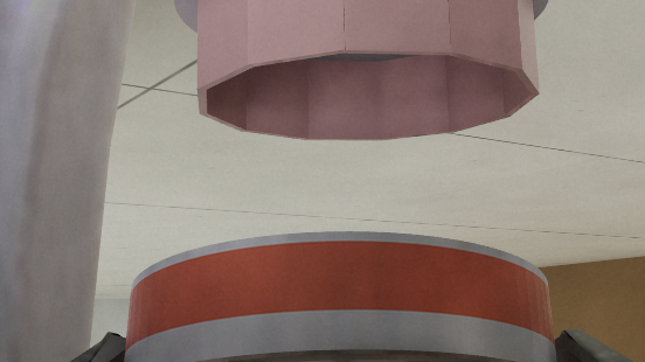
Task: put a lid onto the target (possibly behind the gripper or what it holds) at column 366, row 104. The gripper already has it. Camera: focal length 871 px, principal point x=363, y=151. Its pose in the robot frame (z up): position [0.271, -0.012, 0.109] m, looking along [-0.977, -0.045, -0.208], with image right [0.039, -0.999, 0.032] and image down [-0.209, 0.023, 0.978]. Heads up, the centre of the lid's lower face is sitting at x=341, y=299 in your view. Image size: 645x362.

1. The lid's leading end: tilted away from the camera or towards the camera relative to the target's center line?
Away

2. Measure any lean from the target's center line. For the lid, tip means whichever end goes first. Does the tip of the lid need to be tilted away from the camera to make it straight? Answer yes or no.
no

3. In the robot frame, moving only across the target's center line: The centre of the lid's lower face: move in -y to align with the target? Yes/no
Yes

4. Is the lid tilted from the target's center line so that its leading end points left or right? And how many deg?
0 degrees

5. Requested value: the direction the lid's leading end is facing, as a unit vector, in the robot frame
[-0.22, -0.02, -0.98]

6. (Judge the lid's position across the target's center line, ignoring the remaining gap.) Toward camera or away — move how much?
5 mm away from the camera.

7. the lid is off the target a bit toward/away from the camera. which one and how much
toward, 5 mm

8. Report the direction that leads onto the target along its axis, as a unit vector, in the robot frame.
[0.00, 0.00, -1.00]

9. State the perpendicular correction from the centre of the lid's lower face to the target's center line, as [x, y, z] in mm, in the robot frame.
[-4.5, -5.5, 0.0]
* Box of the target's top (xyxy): [196, 50, 537, 141]
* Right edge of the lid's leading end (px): x=547, y=294
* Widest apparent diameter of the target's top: 341 px
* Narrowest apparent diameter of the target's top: 90 px
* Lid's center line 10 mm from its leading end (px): x=342, y=360
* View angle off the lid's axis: 75 degrees
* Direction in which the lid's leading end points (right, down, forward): [-0.02, -0.91, 0.42]
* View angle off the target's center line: 75 degrees

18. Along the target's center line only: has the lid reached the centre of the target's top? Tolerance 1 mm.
No
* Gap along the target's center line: 35 mm
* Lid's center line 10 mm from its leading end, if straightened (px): x=343, y=361
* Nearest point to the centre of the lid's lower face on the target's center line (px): x=373, y=299
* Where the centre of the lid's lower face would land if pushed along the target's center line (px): x=336, y=98
